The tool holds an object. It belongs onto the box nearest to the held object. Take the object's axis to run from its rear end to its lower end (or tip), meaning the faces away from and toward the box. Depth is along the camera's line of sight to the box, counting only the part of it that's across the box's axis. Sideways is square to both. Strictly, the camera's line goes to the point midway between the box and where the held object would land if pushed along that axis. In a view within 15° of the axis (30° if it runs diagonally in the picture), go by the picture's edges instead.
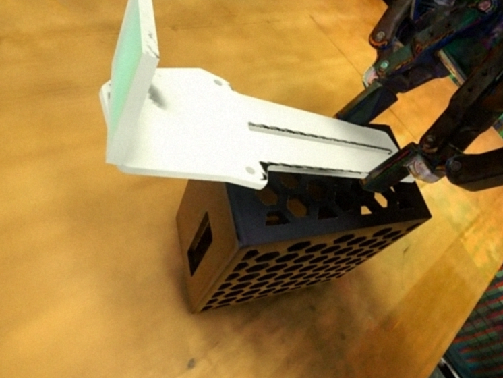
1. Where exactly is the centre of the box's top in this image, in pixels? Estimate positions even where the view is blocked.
(334, 170)
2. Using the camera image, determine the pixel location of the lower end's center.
(303, 146)
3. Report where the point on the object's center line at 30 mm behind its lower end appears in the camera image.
(339, 103)
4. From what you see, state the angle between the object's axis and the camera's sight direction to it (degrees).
58 degrees
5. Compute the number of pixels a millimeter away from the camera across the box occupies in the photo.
1.2
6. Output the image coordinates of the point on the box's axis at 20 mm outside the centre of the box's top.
(350, 152)
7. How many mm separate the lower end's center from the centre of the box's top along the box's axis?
27.9 mm
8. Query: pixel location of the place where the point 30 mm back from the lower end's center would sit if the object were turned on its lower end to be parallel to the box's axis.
(331, 107)
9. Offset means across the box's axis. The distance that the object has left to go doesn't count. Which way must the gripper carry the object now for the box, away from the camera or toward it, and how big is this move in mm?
Away from the camera, 27.5 mm.
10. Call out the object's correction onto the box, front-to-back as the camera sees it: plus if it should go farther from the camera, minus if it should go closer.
+27.5 mm
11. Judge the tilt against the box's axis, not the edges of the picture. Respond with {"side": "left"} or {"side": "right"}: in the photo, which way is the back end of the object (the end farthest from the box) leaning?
{"side": "right"}
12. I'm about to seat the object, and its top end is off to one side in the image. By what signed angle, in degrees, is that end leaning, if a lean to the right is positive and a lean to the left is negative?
3°
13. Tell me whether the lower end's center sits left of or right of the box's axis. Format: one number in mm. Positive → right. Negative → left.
-21.3
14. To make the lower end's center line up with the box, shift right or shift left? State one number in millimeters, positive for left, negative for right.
-21.3
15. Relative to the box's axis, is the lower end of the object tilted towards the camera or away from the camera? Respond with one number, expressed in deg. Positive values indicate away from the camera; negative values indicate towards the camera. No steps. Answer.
-14
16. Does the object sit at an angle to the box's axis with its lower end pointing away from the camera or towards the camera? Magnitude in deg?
towards, 14 degrees
